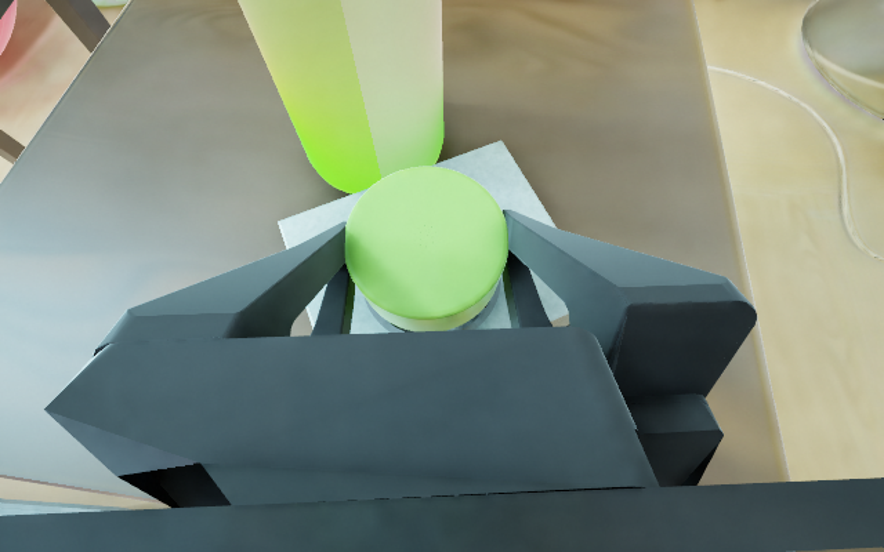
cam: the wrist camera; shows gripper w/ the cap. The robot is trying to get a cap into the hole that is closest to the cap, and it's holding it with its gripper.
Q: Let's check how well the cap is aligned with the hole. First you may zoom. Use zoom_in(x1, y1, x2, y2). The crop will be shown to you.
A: zoom_in(290, 150, 580, 440)
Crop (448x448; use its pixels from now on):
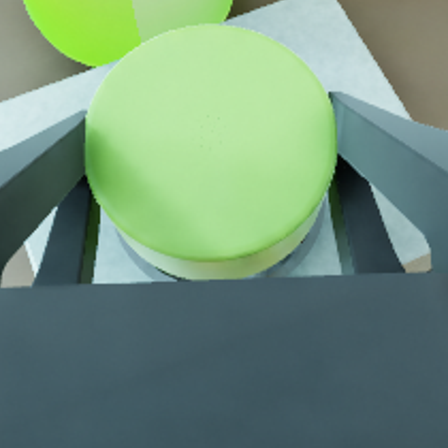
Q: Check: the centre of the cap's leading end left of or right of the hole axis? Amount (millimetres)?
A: 0.5 mm left
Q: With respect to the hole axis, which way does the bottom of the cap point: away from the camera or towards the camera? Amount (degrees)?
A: 5 deg away
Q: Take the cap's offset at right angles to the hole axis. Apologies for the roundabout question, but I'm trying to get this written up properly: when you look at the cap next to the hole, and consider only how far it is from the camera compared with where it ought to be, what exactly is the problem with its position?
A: It's too close to the camera
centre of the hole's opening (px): [218, 193]
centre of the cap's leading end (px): [214, 173]
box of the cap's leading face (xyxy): [104, 75, 324, 282]
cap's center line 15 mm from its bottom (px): [211, 147]
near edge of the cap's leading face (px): [223, 282]
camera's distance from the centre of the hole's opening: 16.2 cm
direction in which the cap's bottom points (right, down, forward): [0.01, 0.31, 0.95]
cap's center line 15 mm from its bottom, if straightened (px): [211, 141]
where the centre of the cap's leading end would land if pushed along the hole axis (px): [217, 210]
